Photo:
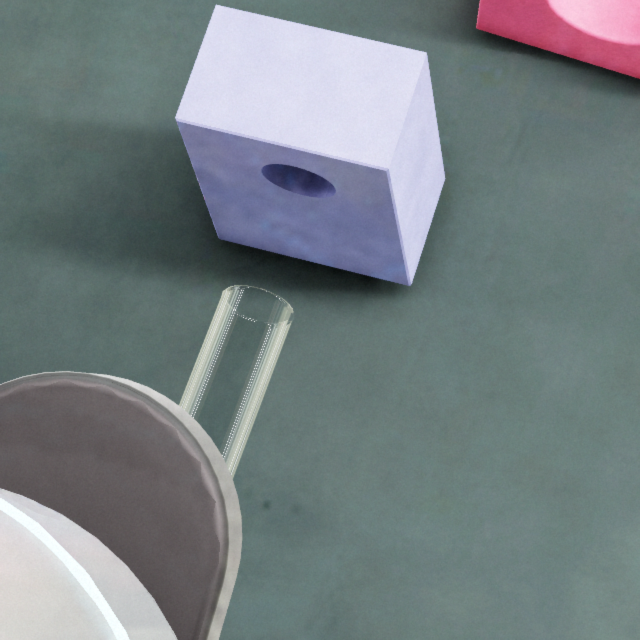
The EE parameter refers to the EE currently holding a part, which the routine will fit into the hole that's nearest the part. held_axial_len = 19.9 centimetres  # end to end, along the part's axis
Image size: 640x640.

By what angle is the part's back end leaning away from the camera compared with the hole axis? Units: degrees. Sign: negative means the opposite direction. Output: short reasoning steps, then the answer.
If it were straight, the part would be seen about 71° from end-on
It's seen about 59° from end-on
Its back end leans 71 - 59 = 12° towards the camera, so its leading end points away from the camera
=> -12
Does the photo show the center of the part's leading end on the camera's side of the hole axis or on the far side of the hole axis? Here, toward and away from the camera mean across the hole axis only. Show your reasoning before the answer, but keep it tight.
Leading end at [258, 303], hole at [298, 181]
Gap along the axis ≈ 36.4 mm
Pushed straight in, it lands at [298, 184]
Its miss has a component of 3.5 px away from the camera
Scale that way ≈ 1.35 px/mm
Offset = 3.5 / 1.35 = 2.6 mm
=> Far side
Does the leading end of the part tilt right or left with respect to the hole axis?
Right
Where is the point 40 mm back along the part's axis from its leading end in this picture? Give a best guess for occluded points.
[211, 425]
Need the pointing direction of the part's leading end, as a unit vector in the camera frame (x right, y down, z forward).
[0.29, -0.80, 0.52]
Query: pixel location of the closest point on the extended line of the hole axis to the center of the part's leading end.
[258, 300]
